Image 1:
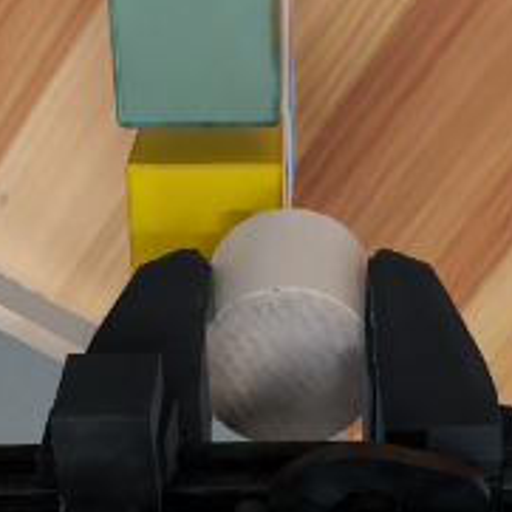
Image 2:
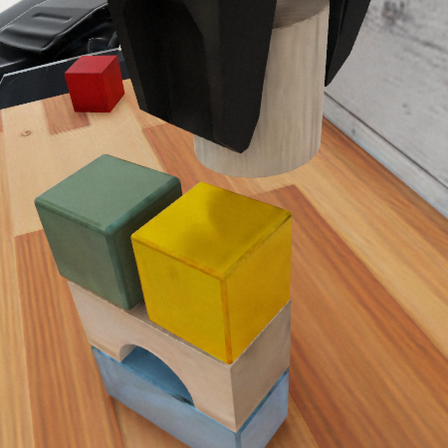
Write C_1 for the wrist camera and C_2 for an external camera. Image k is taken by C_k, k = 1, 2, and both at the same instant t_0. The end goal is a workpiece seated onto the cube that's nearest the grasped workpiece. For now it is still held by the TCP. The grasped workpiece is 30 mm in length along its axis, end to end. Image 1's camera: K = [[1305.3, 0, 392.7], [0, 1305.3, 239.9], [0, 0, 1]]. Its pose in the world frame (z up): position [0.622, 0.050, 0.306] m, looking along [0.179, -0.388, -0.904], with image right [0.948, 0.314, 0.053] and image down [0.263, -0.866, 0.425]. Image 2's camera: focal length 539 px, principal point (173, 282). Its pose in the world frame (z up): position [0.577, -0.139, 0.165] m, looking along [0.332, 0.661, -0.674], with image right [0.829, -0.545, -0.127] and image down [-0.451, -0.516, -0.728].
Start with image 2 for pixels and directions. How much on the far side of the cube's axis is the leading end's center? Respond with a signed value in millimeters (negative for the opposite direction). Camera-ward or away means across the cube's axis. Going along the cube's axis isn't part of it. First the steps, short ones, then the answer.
Image 2: leading end at (256, 145), cube at (210, 222)
Image 1: leading end at (290, 282), cube at (205, 236)
Let g be the gap along the axis, d the offset away from image 2's camera, and s the offset to the right in image 2
s ≈ 11.6 mm
In image 2 it looks 16.5 mm out along the axis: 0.8 g + 0.59 d - 0.03 s = 16.5
In image 1 it looks 5.2 mm out along the axis: 0.43 g - 0.67 d + 0.6 s = 5.2
Solving: g = 13.0 mm, d = 11.0 mm
Answer: 11.0
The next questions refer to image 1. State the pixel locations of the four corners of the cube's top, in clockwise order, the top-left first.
(122, 163), (283, 165), (283, 305), (131, 304)
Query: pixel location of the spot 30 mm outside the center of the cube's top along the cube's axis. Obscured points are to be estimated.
(191, 315)
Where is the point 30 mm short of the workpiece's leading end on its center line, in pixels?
(288, 370)
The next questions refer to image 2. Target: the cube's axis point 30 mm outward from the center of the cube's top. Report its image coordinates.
(198, 100)
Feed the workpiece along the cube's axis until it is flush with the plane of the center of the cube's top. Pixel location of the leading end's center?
(257, 192)
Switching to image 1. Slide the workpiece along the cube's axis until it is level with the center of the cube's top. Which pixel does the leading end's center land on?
(292, 250)
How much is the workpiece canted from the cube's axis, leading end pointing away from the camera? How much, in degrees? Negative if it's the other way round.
0
